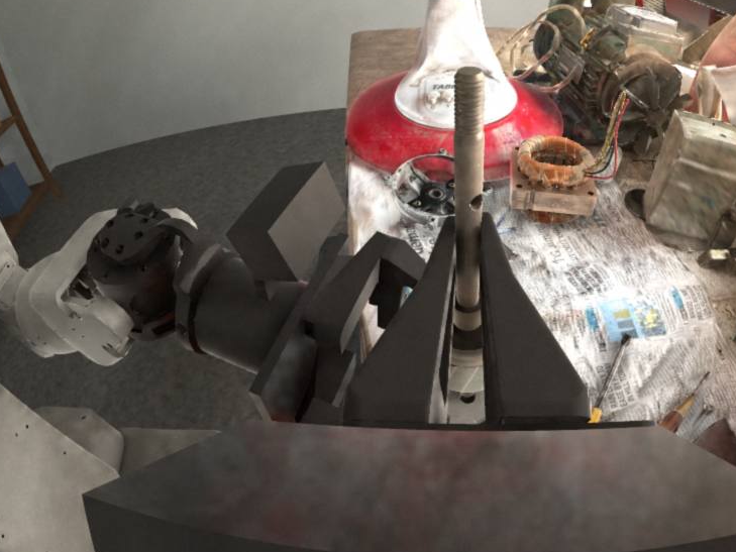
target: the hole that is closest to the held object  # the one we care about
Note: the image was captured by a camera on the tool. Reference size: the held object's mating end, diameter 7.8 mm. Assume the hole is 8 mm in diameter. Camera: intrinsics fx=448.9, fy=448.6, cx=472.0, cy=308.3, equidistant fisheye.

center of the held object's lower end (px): (467, 390)
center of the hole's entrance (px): (467, 396)
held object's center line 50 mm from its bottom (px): (467, 338)
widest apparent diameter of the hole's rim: 15 px
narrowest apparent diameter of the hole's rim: 13 px
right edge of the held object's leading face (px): (474, 391)
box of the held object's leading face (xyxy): [459, 384, 474, 397]
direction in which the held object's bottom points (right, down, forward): [-0.01, 0.60, 0.80]
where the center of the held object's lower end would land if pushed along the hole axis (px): (467, 393)
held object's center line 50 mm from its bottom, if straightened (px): (470, 336)
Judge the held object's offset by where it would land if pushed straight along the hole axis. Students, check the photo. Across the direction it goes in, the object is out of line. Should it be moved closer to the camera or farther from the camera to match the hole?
Closer
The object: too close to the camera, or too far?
Too far
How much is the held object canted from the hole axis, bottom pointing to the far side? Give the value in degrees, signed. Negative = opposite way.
1
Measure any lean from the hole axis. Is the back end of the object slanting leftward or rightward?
It slants leftward.
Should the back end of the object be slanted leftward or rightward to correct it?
It should be slanted rightward.
